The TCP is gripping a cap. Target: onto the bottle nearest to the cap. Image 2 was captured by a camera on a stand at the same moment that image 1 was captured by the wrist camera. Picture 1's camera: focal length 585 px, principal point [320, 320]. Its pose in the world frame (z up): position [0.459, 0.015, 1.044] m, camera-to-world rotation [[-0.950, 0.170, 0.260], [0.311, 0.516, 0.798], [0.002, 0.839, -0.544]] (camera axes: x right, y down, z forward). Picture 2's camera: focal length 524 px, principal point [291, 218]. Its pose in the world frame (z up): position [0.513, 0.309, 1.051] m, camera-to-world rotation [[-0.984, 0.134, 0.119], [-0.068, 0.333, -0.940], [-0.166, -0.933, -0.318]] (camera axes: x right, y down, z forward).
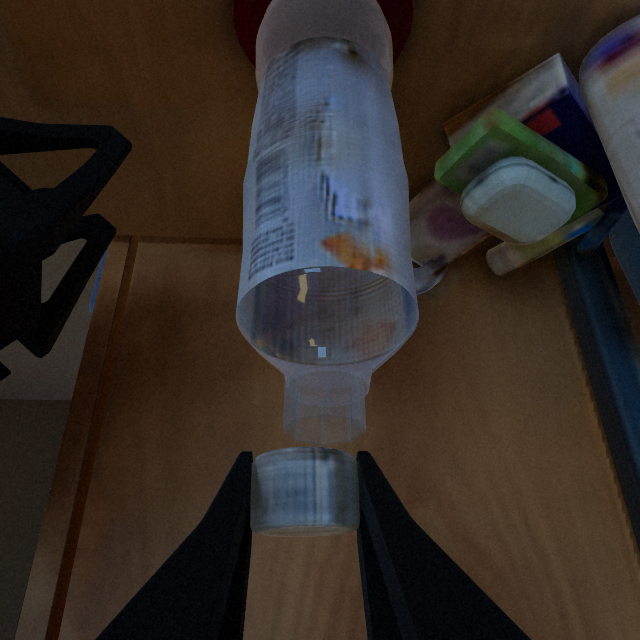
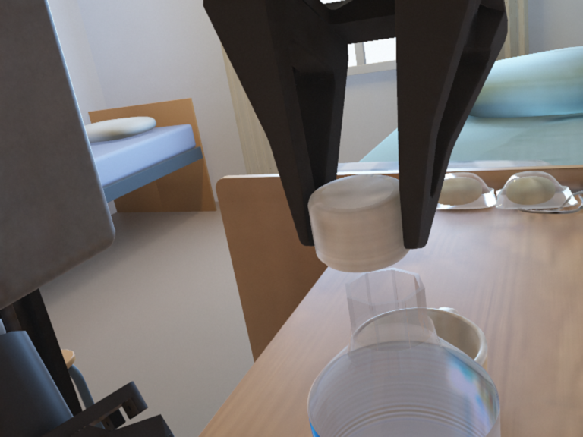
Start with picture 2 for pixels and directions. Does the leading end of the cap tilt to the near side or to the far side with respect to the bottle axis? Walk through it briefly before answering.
If it were straight, the cap would be seen about 67° from end-on
It's seen about 60° from end-on
Its tail end leans 67 - 60 = 7° to the near side, so its leading end points to the far side
Answer: Far side

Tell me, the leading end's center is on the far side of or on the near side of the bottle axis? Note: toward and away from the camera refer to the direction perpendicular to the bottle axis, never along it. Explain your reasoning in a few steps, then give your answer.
Picture 2: leading end at [364, 249], bottle at [383, 285]
Picture 1: leading end at [304, 457], bottle at [324, 430]
Let g be the gap along the axis, d the offset away from picture 2's camera, and s the offset to the right in picture 2
s ≈ -4.1 mm
In picture 2 it looks 11.2 mm out along the axis: 0.89 g + 0.46 d + 0.01 s = 11.2
In picture 1 it looks 7.2 mm out along the axis: 0.93 g - 0.36 d - 0.1 s = 7.2
Solving: g = 9.6 mm, d = 5.9 mm
Answer: Far side
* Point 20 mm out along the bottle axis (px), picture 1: [325, 500]
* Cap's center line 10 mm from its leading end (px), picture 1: [304, 495]
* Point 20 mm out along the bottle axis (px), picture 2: [375, 222]
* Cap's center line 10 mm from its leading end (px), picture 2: [360, 220]
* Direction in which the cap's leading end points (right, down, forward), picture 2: [0.19, 0.88, 0.43]
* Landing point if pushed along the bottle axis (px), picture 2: [368, 277]
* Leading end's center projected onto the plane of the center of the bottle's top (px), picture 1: [304, 424]
